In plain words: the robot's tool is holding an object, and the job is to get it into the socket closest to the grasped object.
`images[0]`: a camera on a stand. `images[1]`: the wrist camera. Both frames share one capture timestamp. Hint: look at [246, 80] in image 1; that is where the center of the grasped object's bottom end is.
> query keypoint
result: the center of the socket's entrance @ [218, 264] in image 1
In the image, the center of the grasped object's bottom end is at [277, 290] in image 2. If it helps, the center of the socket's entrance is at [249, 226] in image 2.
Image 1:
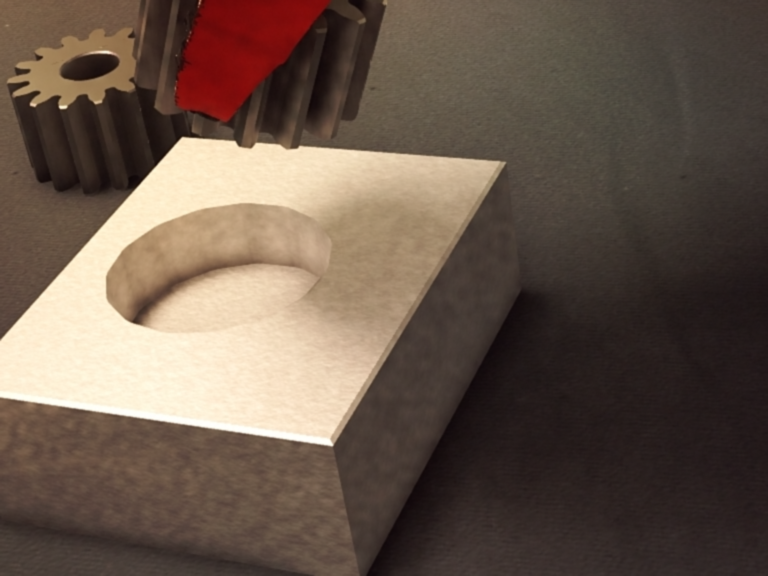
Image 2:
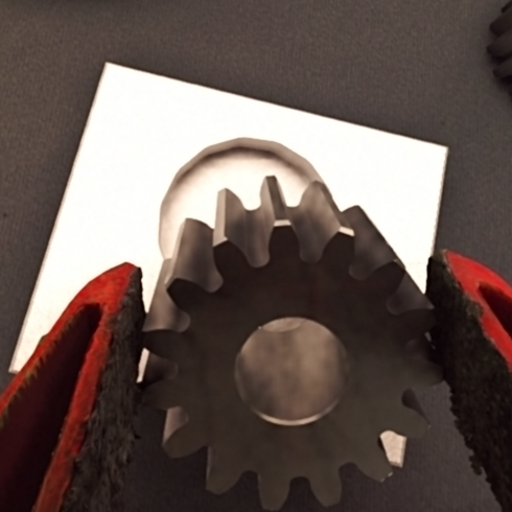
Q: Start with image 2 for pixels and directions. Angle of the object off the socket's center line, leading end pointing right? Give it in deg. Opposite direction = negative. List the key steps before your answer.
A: Leading end at [277, 290]
20 mm back along its center line: [288, 350]
If it were straight, that would be at [295, 297]
The difference has a component of 6.9 px left
At about 6.81 px/mm, that's 6.9 / 6.81 = 1.0 mm
Its tail end leans asin(1.0 / 20) = 3° that way, so its leading end points right
=> 3

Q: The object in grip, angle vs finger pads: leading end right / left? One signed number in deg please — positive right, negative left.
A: 0

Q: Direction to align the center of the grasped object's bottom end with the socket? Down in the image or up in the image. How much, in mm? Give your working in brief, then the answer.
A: Leading end at [277, 290], socket at [249, 226]
Gap along the axis ≈ 39.1 mm
Pushed straight in, it lands at [256, 281]
Its miss has a component of 55.1 px down in the image
Scale that way ≈ 4.24 px/mm
Offset = 55.1 / 4.24 = 13.0 mm
=> 13.0 mm up

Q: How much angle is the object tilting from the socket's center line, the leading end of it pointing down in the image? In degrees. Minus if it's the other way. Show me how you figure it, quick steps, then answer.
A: Leading end at [277, 290]
20 mm back along its center line: [288, 350]
If it were straight, that would be at [295, 297]
The difference has a component of 54.0 px down in the image
At about 7.31 px/mm, that's 54.0 / 7.31 = 7.4 mm
Its tail end leans asin(7.4 / 20) = 22° that way, so its leading end points up in the image
=> -22
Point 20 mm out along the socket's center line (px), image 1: [197, 177]
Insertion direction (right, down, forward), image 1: [0.14, 0.82, 0.56]
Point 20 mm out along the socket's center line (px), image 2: [257, 221]
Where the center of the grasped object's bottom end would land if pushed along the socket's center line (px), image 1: [284, 257]

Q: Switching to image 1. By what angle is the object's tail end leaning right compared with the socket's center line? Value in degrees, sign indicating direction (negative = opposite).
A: 19

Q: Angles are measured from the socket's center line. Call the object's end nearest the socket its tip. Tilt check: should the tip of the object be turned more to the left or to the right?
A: right
